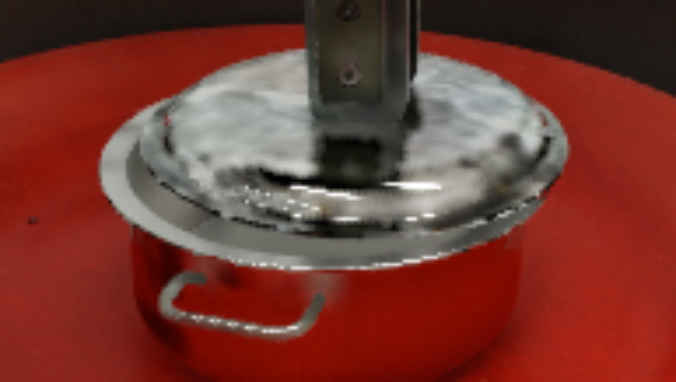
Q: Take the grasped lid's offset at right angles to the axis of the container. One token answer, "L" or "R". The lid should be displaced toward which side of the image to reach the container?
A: L
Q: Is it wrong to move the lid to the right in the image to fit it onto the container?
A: Yes
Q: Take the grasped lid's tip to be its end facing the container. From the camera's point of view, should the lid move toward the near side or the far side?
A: Toward the near side.
